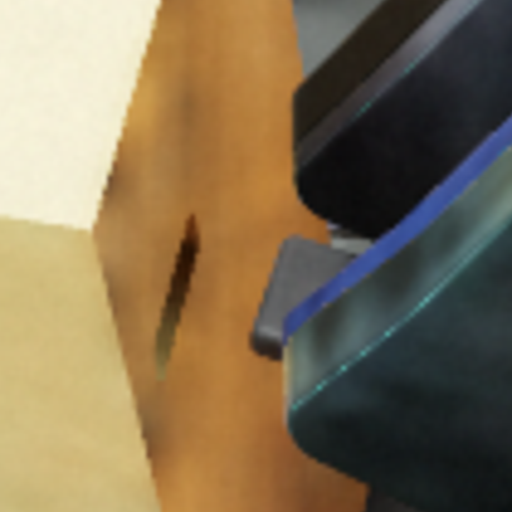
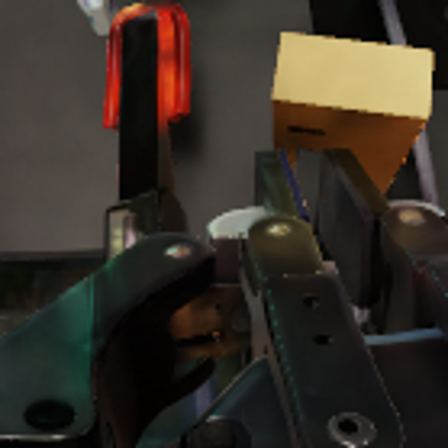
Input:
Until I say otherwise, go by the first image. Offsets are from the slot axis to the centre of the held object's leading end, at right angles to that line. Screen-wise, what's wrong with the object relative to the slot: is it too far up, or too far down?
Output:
It's too far up on the screen.

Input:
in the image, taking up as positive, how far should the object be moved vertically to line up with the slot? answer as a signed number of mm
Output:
-1 mm

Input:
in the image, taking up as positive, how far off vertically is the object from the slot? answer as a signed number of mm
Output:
+1 mm

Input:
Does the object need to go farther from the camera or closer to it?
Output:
Closer to the camera, by 3 mm.

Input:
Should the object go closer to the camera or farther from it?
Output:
Closer

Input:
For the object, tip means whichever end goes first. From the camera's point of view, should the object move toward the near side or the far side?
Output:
Toward the near side.

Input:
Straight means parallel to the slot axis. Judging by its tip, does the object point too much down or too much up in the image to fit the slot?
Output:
up

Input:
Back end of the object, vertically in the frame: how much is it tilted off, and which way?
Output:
9°, down

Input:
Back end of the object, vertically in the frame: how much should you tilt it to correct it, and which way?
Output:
9°, up

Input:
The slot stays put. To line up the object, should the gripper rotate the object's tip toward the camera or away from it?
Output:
Rotate the tip 10° away from the camera.
